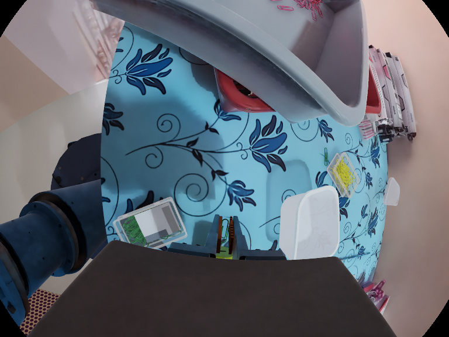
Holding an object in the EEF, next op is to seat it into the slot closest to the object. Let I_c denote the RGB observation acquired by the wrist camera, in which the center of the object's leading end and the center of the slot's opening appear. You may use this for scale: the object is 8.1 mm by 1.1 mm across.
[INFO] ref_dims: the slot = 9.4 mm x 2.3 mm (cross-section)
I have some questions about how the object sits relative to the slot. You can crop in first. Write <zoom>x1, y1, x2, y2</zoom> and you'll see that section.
<zoom>170, 190, 270, 290</zoom>
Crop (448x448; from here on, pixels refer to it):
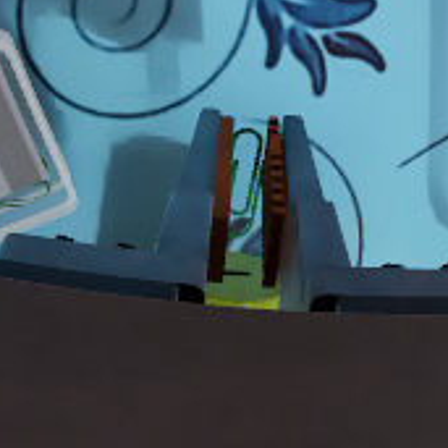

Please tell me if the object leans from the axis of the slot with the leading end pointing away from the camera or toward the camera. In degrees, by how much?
18° away

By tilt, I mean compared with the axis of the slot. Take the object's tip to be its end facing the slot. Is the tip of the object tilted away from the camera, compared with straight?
Yes

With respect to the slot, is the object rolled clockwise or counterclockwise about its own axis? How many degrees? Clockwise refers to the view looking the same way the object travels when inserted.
Unclear from this view: probably between 21° clockwise and 13° counterclockwise. I'd look again from closer, or from another side.

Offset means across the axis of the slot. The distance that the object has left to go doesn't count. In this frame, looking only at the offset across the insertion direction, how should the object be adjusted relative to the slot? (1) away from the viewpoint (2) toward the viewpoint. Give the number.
1

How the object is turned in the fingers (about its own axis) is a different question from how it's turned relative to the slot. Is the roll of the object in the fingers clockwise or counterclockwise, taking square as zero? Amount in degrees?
Hard to tell from this view: somewhere between 21° clockwise and 13° counterclockwise. A closer look or another angle would help.

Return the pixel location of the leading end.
[231, 237]

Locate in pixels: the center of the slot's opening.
[229, 273]

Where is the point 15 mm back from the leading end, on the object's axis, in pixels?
[242, 184]

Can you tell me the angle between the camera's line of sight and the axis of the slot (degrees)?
67

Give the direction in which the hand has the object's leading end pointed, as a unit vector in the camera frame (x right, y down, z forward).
[-0.16, 0.95, 0.26]

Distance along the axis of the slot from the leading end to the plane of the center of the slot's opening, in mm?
10.1 mm

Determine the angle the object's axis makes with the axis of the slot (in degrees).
18
